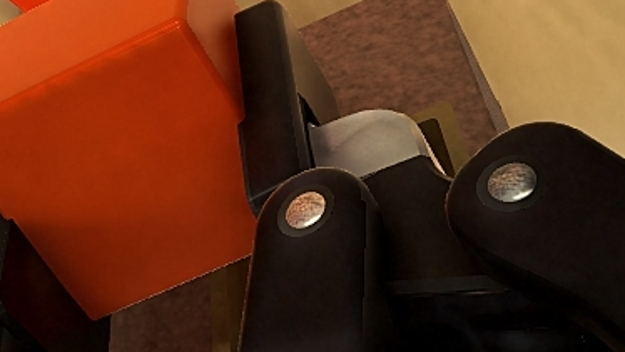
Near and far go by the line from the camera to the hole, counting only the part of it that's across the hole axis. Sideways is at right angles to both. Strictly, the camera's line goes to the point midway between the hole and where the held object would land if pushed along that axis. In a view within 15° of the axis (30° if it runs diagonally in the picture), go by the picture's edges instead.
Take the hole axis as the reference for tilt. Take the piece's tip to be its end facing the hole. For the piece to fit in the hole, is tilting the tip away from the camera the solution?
Yes
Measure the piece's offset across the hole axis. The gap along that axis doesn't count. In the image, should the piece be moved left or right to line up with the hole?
Right
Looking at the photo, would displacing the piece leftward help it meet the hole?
No
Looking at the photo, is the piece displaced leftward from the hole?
Yes
